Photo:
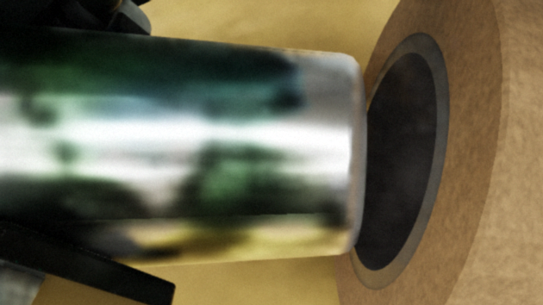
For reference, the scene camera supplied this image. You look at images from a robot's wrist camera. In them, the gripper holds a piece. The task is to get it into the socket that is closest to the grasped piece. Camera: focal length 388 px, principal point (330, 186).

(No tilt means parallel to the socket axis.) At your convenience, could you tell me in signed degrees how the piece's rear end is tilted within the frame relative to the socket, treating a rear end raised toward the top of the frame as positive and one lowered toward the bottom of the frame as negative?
-9°

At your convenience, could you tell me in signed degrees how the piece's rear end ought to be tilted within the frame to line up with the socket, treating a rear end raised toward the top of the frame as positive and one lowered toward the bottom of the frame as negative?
+9°

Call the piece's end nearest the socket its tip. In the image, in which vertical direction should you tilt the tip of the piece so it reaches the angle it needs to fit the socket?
Down

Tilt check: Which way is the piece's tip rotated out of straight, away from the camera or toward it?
The tip is rotated 10° toward the camera.

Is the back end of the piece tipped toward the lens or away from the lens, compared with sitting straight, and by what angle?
Away from the lens, 10°

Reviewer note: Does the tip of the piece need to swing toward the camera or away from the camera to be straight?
The tip needs to swing 10° away from the camera.
